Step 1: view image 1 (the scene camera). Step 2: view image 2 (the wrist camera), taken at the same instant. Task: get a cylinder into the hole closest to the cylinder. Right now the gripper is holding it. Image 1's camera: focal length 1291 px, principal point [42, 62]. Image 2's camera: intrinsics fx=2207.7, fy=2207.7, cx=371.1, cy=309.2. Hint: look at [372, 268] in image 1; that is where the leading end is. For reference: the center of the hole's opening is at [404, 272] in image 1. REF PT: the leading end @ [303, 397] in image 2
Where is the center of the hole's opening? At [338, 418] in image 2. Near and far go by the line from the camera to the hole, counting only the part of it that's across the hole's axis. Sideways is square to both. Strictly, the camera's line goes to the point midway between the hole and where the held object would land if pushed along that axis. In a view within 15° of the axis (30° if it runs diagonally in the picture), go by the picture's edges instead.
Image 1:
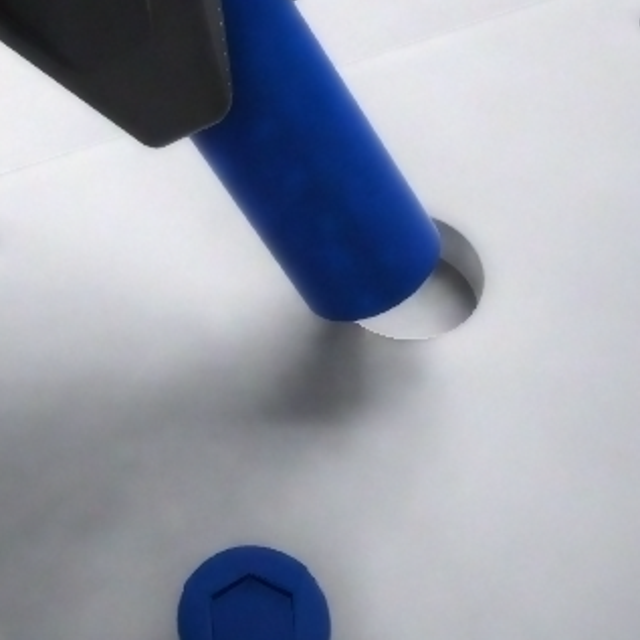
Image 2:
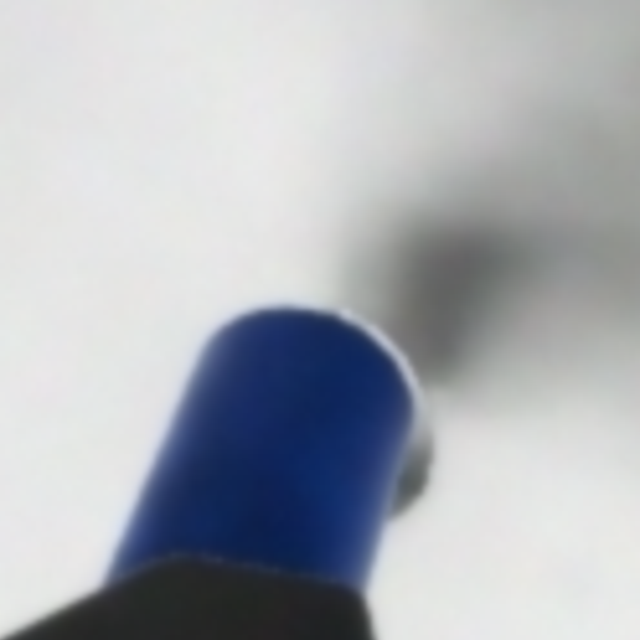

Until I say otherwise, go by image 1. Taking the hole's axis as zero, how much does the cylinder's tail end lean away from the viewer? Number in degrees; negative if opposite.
+13

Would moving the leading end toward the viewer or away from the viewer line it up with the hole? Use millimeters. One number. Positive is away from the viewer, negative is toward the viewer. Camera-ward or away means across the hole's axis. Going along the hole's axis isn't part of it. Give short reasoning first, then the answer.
Image 1: leading end at [372, 268], hole at [404, 272]
Image 2: leading end at [303, 397], hole at [338, 418]
Let g be the gap along the axis, d the offset away from image 1's camera, and s the offset to the right in image 1
s ≈ -3.4 mm
In image 1 it looks 0.2 mm out along the axis: 0.56 g + 0.83 d + 0.02 s = 0.2
In image 2 it looks -2.4 mm across the axis (down is positive): 0.77 d - 0.64 s = -2.4
Solving: g = 9.3 mm, d = -5.9 mm
=> +5.9

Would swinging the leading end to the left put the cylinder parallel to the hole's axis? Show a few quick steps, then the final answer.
Leading end at [372, 268]
20 mm back along its center line: [280, 130]
If it were straight, that would be at [374, 148]
The difference has a component of 96.9 px to the left
At about 10.47 px/mm, that's 96.9 / 10.47 = 9.3 mm
Its tail end leans asin(9.3 / 20) = 28° that way, so its leading end points to the right
=> yes
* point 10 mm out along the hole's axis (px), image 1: [407, 220]
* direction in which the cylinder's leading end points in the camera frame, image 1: [0.55, 0.75, 0.36]
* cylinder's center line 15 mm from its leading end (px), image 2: [256, 533]
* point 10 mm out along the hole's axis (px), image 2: [252, 459]
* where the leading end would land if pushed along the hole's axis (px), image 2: [382, 360]
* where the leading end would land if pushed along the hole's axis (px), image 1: [371, 315]

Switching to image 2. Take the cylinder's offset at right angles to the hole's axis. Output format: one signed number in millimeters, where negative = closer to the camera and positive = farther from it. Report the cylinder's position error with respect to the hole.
-6.4
